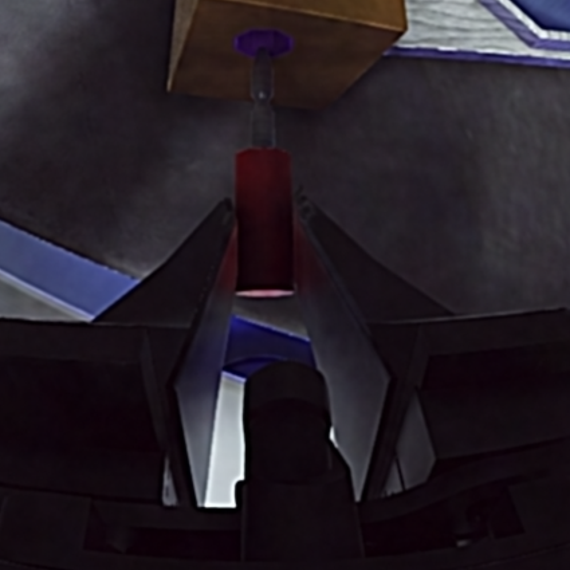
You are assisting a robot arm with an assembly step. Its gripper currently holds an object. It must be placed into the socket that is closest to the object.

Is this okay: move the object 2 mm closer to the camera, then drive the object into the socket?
Not yet. That move goes the wrong way. Tilt the object's rear end 3 degrees farther from the camera, pivoting on its leading end. Move the object 2 mm farther from the camera. Then slide it straight in.

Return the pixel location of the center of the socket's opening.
[263, 44]

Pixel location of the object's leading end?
[262, 48]

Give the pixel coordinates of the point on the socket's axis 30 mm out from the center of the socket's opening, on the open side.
[262, 144]

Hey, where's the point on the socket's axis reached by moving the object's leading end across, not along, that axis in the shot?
[263, 51]

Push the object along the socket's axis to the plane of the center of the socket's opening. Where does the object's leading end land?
[262, 40]

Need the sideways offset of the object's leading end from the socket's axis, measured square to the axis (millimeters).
2

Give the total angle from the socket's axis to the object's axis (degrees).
3
